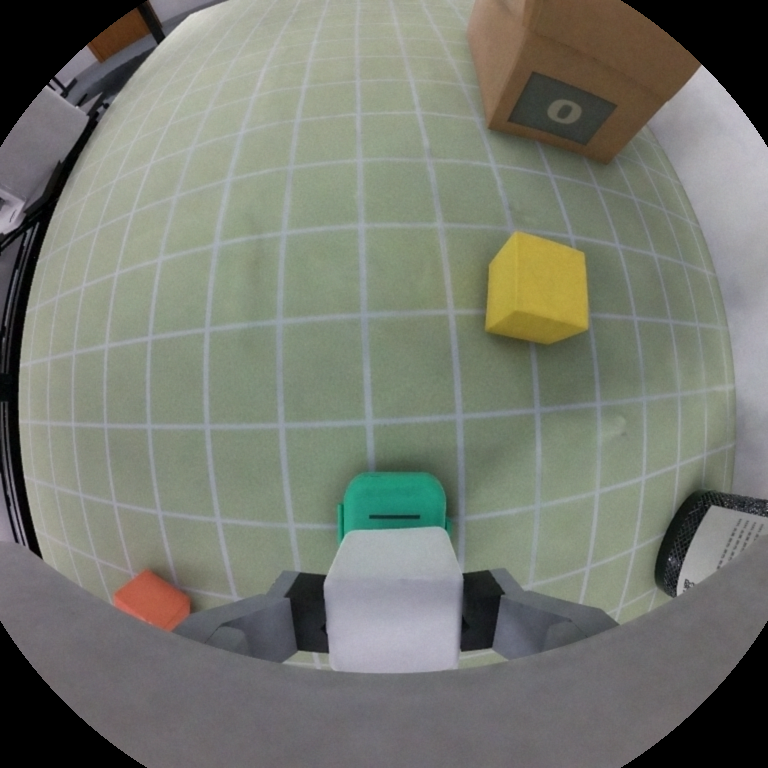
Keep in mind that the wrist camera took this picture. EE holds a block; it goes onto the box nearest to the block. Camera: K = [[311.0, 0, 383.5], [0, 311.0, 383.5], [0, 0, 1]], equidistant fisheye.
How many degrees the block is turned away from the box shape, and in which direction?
2° counterclockwise

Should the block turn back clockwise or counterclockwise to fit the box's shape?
clockwise

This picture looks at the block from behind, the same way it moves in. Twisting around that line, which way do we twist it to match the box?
Clockwise.

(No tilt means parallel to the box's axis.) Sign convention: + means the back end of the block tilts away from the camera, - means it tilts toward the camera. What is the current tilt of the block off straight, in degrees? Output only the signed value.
-6
